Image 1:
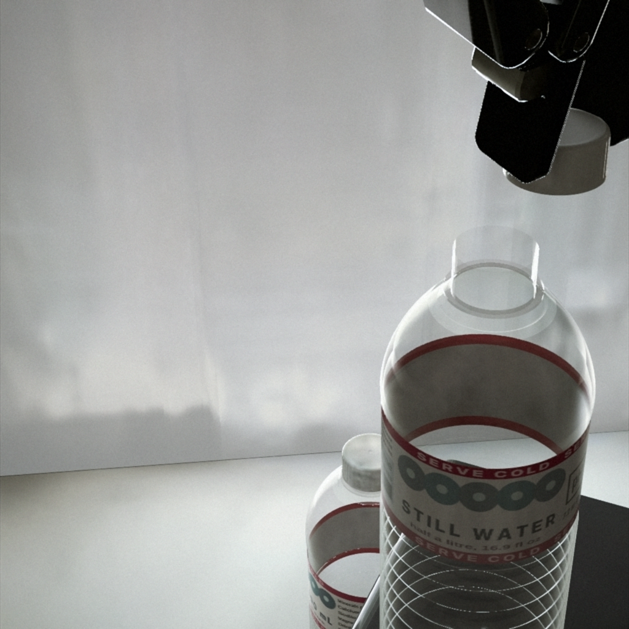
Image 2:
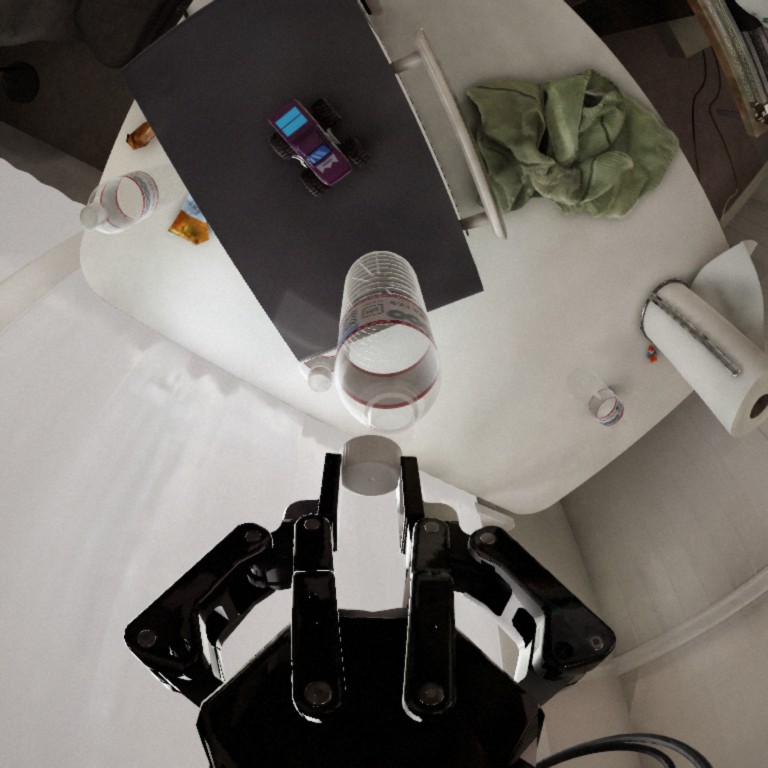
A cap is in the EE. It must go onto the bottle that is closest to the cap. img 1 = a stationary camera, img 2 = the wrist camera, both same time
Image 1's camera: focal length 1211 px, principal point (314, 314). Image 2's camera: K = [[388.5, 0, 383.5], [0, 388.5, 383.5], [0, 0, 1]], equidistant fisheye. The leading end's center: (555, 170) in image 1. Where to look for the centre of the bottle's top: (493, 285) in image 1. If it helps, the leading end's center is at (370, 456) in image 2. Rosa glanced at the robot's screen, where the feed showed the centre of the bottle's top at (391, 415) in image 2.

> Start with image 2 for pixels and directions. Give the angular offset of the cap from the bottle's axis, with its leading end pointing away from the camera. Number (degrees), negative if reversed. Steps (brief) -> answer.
Leading end at (370, 456)
10 mm back along its center line: (370, 474)
If it were straight, that would be at (371, 473)
The difference has a component of 0.6 px farther from the camera
At about 1.52 px/mm, that's 0.6 / 1.52 = 0.4 mm
Its rear end leans asin(0.4 / 10) = 2° that way, so its leading end points closer to the camera
=> -2
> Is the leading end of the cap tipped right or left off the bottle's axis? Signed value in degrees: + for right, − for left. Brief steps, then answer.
Leading end at (370, 456)
10 mm back along its center line: (370, 474)
If it were straight, that would be at (371, 473)
The difference has a component of 0.4 px left
At about 2.39 px/mm, that's 0.4 / 2.39 = 0.2 mm
Its rear end leans asin(0.2 / 10) = 1° that way, so its leading end points right
=> 1
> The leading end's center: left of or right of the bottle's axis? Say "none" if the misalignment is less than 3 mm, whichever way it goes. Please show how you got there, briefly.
Leading end at (370, 456), bottle at (391, 415)
Gap along the axis ≈ 36.7 mm
Pushed straight on, it lands at (369, 402)
Its miss has a component of 20.8 px left
Scale that way ≈ 1.94 px/mm
Offset = 20.8 / 1.94 = 10.7 mm
=> Left
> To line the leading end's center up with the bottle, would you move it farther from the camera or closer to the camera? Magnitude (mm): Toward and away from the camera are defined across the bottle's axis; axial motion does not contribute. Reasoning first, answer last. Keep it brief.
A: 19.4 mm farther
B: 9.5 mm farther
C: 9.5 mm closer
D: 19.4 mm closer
Image 2: leading end at (370, 456), bottle at (391, 415)
Image 1: leading end at (555, 170), bottle at (493, 285)
Let g be the gap along the axis, d the offset away from image 2's camera, and s the offset to the right in image 2
s ≈ -10.7 mm
In image 2 it looks 17.1 mm out along the axis: 0.67 g + 0.74 d + 0.03 s = 17.1
In image 1 it looks 14.0 mm across the axis (right is positive): -0.8 d - 0.6 s = 14.0
Solving: g = 36.5 mm, d = -9.5 mm
=> B
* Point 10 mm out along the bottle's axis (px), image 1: (495, 256)
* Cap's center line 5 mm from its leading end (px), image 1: (556, 153)
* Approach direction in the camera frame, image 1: [0.03, 0.80, 0.60]
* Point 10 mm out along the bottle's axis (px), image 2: (392, 428)
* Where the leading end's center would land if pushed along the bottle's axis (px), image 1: (543, 283)
